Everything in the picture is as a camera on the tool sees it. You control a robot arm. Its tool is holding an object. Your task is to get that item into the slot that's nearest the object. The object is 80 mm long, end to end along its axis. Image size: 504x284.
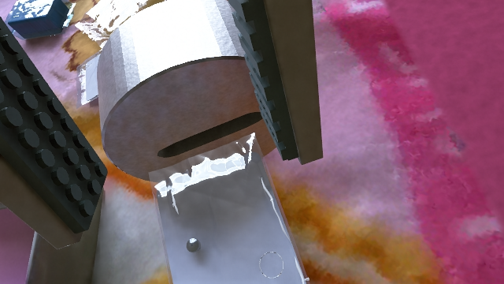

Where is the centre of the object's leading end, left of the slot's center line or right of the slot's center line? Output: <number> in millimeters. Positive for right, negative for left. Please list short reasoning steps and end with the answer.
Leading end at (201, 152), slot at (210, 135)
Gap along the axis ≈ 5.4 mm
Pushed straight in, it lands at (197, 139)
Its miss has a component of 13.8 px left
Scale that way ≈ 2.94 px/mm
Offset = 13.8 / 2.94 = 4.7 mm
Final answer: -4.7

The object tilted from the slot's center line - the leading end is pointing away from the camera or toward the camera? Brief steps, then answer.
If it were straight, the object would be seen about 59° from end-on
It's seen about 64° from end-on
Its tail end leans 64 - 59 = 5° away from the camera, so its leading end points toward the camera
Final answer: Toward

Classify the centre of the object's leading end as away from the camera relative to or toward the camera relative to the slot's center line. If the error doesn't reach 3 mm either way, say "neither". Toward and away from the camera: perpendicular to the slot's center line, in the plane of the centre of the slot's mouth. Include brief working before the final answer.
Leading end at (201, 152), slot at (210, 135)
Gap along the axis ≈ 5.4 mm
Pushed straight in, it lands at (197, 139)
Its miss has a component of 0.5 px away from the camera
Scale that way ≈ 1.62 px/mm
Offset = 0.5 / 1.62 = 0.3 mm
Final answer: neither
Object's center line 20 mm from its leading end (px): (216, 209)
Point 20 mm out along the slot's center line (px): (226, 186)
